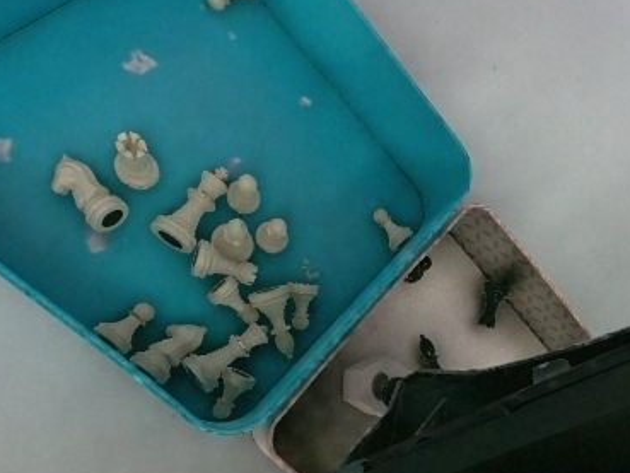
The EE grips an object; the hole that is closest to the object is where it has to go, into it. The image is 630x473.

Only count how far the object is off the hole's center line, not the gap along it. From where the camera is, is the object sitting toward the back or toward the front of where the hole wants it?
front

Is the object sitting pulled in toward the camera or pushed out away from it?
Pulled in toward the camera, 4.6 mm.

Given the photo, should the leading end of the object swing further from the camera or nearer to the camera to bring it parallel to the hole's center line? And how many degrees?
Unclear from this view: probably between 26 degrees nearer and 8 degrees further. I'd look again from closer, or from another side.

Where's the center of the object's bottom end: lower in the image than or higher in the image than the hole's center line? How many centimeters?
0.34 cm lower

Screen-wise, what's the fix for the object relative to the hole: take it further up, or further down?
Take it further up on the screen.

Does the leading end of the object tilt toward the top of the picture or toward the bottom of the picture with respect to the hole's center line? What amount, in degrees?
Can't tell exactly from this view: probably between 7 degrees up and 26 degrees down. A closer look or another angle would help.

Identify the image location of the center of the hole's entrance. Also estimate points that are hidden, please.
(386, 386)

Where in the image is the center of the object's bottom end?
(395, 393)

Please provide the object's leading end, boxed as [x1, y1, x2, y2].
[380, 376, 410, 410]

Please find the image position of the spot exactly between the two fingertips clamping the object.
(435, 381)

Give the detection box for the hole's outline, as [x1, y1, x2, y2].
[371, 369, 401, 402]

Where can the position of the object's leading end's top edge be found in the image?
(396, 376)

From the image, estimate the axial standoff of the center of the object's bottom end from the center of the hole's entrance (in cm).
2.28

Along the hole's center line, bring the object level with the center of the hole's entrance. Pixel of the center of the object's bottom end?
(378, 392)
